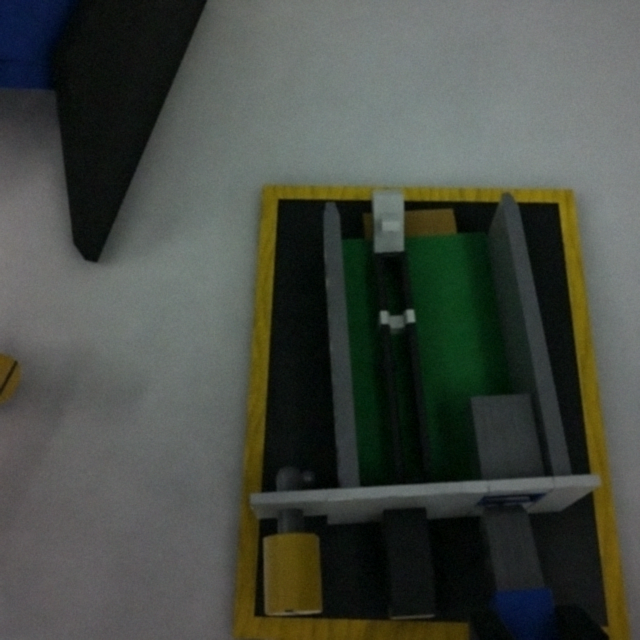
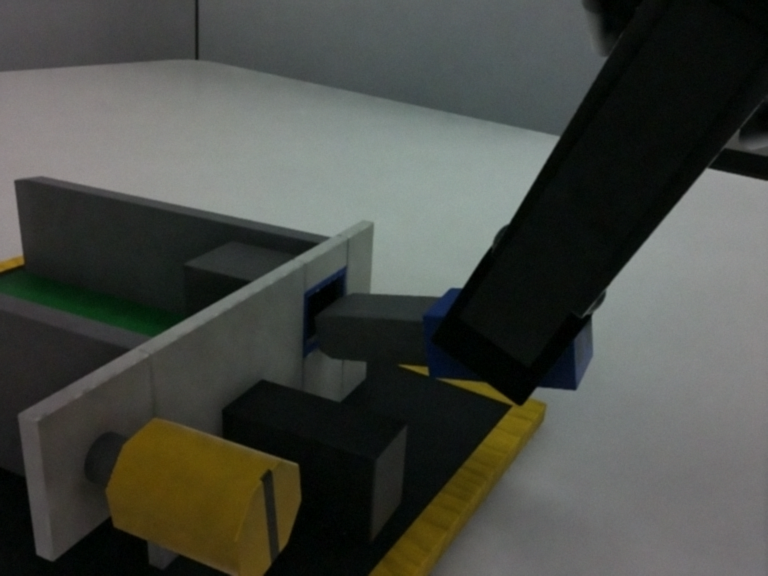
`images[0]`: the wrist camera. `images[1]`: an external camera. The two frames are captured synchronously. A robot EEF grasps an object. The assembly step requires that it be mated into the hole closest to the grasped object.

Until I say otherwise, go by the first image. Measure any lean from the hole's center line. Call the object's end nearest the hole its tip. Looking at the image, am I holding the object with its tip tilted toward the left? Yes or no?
Yes

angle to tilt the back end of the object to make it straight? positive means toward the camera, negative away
-10.2°

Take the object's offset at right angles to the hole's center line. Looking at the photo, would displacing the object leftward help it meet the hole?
No

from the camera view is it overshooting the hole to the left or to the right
to the left

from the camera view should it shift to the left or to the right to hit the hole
to the right
